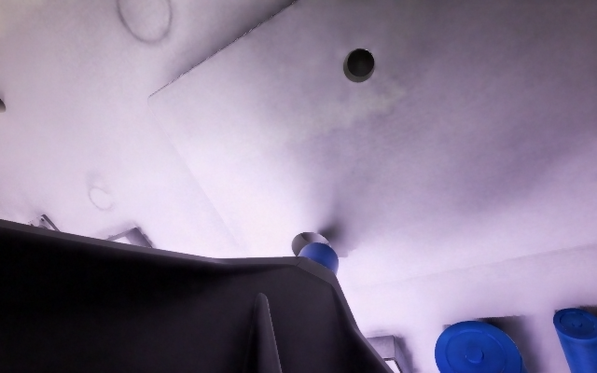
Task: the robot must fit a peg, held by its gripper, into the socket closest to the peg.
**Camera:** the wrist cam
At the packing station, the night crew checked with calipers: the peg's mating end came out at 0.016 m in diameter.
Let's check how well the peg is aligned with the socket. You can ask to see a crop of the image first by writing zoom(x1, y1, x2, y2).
zoom(280, 200, 380, 300)
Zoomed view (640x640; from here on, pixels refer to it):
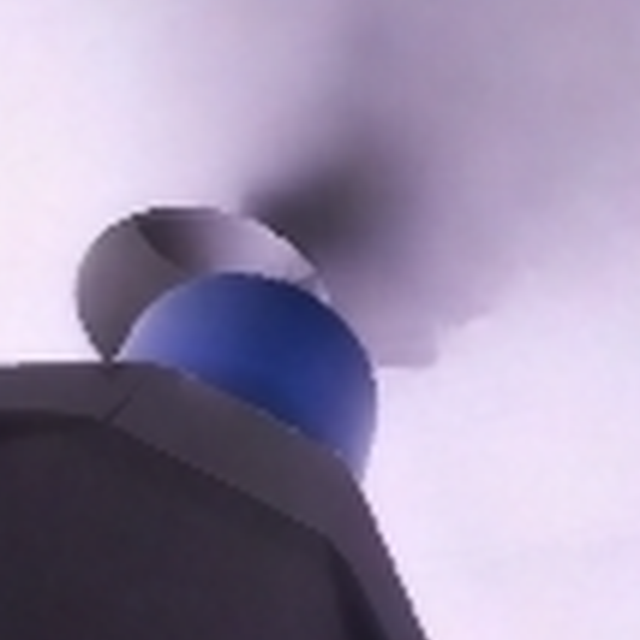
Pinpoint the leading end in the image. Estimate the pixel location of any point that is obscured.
[248, 392]
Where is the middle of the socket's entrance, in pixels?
[200, 313]
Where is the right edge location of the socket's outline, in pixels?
[326, 350]
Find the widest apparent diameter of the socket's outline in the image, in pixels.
259 px
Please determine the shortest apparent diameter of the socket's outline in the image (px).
197 px
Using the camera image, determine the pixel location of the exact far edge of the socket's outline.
[176, 406]
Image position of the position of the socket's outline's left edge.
[76, 277]
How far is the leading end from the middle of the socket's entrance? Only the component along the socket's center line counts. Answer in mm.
8 mm
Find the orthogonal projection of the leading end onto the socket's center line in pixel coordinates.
[177, 390]
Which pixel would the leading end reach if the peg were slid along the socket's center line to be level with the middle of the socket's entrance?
[267, 314]
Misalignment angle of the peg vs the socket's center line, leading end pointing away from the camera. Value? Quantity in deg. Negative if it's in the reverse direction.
16
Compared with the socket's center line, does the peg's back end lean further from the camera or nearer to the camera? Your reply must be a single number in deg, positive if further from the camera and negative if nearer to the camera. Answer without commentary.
-16
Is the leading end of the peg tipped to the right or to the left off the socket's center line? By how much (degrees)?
right, 4°
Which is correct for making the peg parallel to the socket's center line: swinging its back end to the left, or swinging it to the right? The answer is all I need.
right
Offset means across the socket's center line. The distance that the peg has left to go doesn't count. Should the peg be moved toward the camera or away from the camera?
away from the camera
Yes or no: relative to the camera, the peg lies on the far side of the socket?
No
